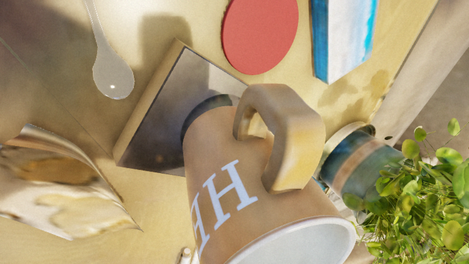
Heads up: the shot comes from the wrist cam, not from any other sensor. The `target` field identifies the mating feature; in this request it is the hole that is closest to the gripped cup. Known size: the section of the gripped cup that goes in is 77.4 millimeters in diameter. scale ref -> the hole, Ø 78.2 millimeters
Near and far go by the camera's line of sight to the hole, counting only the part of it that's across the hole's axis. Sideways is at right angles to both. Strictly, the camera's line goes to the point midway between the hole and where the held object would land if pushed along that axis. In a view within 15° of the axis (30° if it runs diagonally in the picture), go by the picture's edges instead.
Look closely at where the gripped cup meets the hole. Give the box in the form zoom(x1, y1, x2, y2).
zoom(130, 14, 380, 264)
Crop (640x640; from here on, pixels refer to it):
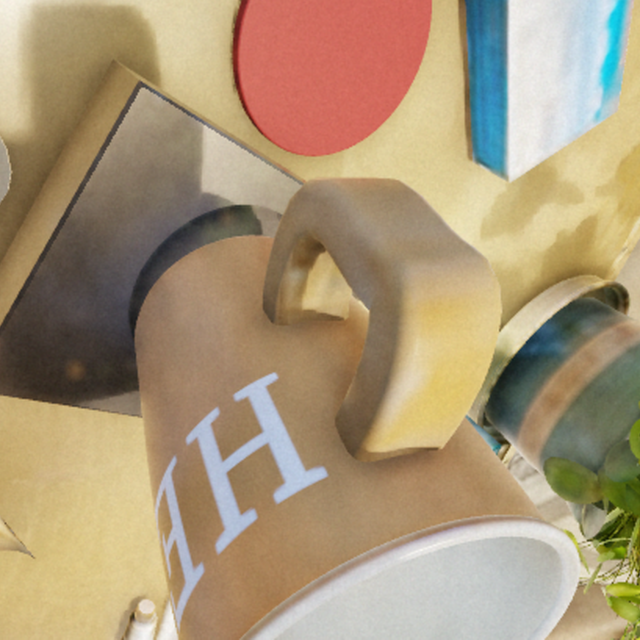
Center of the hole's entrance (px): (223, 295)
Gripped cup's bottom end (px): (235, 322)
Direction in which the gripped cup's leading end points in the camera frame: [-0.32, -0.55, 0.77]
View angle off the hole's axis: 44°
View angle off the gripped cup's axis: 40°
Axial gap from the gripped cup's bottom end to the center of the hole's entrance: 17.9 mm
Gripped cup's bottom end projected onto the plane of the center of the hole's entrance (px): (214, 296)

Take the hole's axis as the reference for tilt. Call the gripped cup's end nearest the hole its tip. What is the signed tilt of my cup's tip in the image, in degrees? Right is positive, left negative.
9°

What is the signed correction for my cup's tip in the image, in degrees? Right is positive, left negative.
-9°

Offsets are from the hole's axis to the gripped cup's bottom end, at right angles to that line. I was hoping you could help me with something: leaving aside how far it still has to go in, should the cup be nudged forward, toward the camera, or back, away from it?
back

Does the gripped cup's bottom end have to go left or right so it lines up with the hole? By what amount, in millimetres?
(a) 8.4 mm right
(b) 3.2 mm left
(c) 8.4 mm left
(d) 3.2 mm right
d

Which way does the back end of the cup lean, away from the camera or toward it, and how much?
Toward the camera, 8 degrees.
